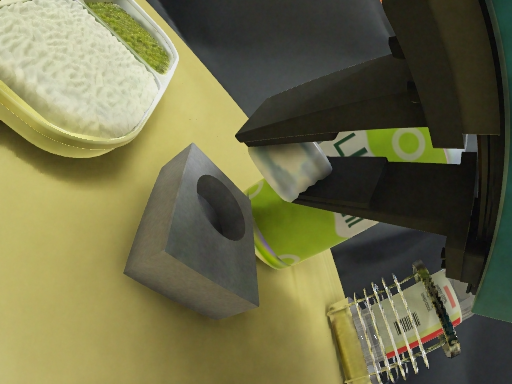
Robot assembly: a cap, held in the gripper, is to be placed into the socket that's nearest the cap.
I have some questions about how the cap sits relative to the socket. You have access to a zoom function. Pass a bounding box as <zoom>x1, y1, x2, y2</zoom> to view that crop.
<zoom>120, 80, 330, 290</zoom>
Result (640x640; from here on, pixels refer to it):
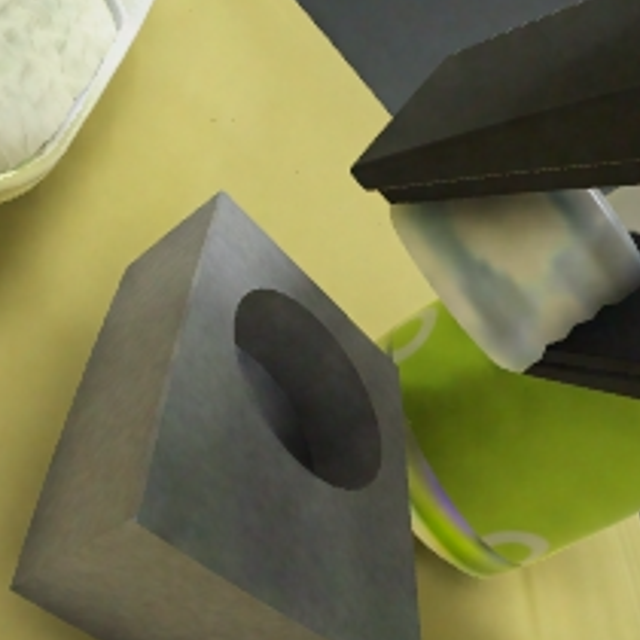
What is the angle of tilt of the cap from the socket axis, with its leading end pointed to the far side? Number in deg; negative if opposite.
-7.2
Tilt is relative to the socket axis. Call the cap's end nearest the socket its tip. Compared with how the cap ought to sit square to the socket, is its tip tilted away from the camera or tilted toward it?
Toward it
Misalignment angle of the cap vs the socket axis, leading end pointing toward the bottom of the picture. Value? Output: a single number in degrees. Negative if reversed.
+5.2
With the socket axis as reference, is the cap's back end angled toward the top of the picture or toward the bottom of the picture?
Up
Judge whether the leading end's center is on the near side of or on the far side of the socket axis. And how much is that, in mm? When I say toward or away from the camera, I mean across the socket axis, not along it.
3.7 mm to the far side
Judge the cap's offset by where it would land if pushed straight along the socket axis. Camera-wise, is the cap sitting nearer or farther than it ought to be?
farther
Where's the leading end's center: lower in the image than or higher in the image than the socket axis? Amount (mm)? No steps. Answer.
1.5 mm higher
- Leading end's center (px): [450, 289]
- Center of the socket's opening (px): [313, 386]
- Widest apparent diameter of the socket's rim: 228 px
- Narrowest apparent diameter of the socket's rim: 104 px
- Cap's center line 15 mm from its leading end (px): [540, 222]
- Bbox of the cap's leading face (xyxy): [382, 204, 513, 378]
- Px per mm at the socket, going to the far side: 3.3
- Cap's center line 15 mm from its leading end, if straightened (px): [545, 231]
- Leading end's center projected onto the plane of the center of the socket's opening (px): [317, 370]
